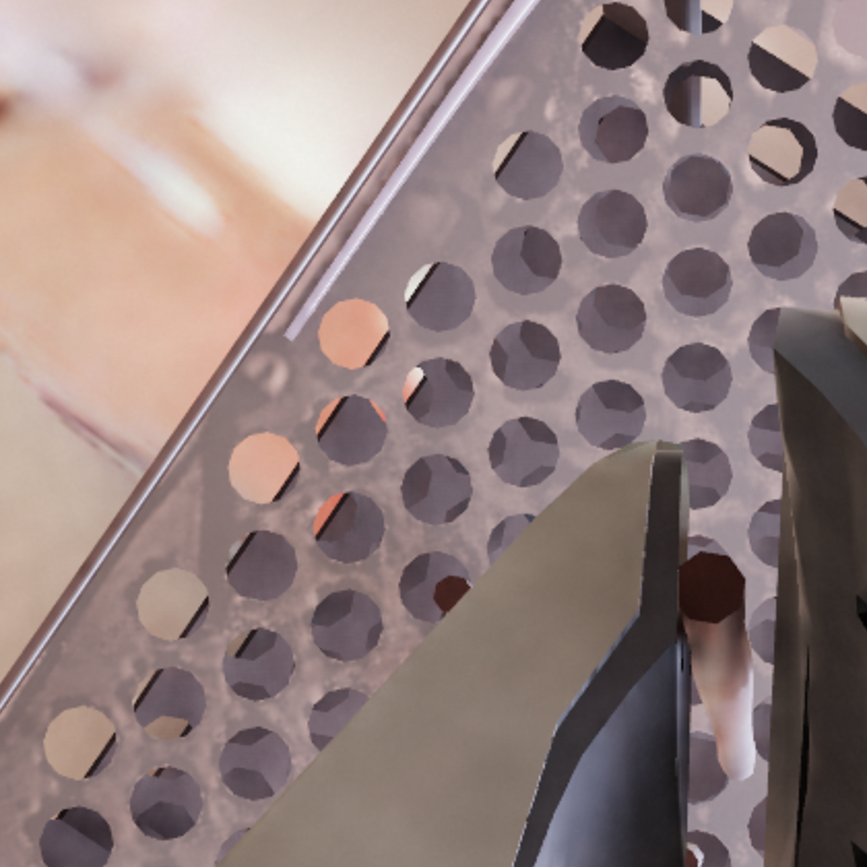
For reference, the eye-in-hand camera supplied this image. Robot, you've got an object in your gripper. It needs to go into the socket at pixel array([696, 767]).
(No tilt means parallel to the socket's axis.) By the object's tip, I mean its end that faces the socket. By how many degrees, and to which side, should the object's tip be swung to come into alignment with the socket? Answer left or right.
2 degrees, left

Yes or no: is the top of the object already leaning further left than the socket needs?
yes

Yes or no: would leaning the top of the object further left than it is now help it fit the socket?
no

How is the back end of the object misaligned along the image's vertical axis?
Tilted up

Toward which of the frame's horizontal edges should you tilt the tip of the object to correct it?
Toward the top edge

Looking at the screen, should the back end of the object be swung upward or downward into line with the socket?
downward

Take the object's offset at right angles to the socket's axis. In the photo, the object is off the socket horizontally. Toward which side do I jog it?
The left side
